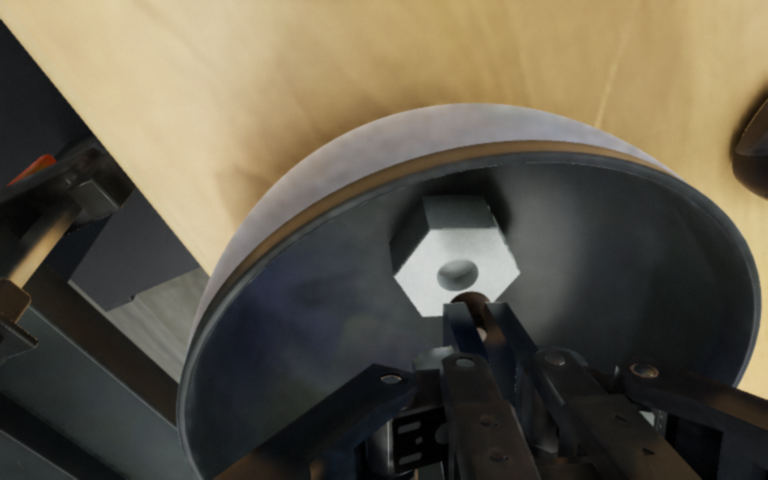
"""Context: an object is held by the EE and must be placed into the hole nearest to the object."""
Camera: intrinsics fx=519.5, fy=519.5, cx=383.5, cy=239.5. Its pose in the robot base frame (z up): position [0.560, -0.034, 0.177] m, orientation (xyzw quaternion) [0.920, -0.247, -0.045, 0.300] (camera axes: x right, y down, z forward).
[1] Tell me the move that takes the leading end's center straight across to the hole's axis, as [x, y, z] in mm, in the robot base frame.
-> [-1.3, -3.4, 0.0]
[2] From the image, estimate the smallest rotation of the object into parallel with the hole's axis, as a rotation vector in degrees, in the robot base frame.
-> [6, 0, 0]
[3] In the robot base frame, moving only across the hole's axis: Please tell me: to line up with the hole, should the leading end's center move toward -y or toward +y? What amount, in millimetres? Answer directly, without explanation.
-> -y, 3 mm
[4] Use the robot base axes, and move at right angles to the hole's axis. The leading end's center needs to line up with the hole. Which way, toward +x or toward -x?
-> -x
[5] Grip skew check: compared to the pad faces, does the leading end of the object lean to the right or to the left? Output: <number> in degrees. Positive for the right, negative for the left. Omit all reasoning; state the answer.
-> 0.0
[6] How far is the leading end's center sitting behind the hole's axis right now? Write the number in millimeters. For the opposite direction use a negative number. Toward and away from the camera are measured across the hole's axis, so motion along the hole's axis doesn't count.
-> -4
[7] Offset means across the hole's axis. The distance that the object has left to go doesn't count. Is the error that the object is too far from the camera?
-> No
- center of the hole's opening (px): [457, 275]
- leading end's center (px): [469, 308]
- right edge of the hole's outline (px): [478, 269]
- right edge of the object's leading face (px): [491, 303]
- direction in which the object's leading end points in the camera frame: [-0.02, -0.50, 0.87]
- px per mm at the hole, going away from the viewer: 2.0
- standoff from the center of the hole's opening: 23 mm
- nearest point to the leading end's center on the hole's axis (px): [469, 316]
